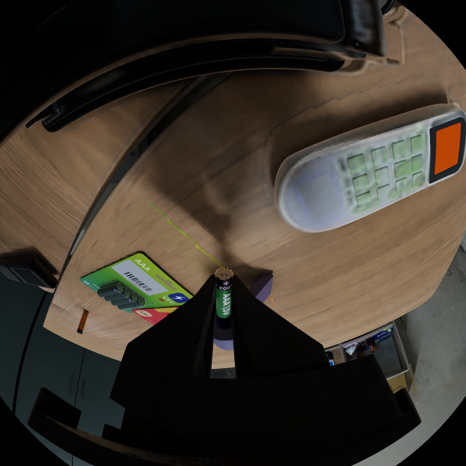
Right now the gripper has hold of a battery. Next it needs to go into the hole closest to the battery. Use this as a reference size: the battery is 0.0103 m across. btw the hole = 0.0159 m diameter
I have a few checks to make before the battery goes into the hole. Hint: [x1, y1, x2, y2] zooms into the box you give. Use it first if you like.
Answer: [170, 260, 270, 360]
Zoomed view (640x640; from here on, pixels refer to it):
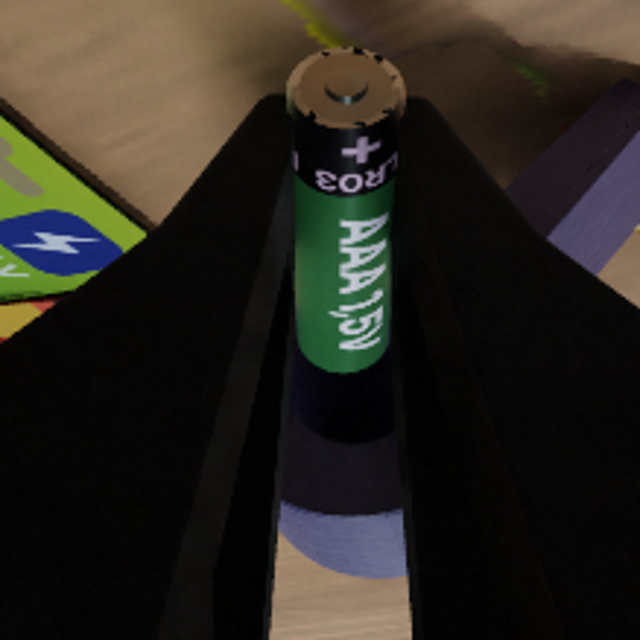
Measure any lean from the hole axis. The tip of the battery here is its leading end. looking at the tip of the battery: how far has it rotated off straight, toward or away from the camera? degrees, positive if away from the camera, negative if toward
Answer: -5°
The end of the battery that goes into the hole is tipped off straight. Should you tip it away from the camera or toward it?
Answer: away
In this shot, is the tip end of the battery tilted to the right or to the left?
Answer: It's tilted to the left.
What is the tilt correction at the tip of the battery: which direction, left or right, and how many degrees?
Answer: Right, 9°
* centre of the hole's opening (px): (354, 380)
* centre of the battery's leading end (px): (342, 336)
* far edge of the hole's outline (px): (336, 322)
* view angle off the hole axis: 22 degrees
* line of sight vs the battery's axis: 30 degrees
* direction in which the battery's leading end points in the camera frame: [-0.04, 0.80, 0.60]
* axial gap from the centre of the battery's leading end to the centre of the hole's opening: 7.7 mm
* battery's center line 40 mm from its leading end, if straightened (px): (288, 155)
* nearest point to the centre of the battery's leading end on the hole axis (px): (346, 356)
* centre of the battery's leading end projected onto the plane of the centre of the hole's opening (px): (350, 360)
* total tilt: 10 degrees
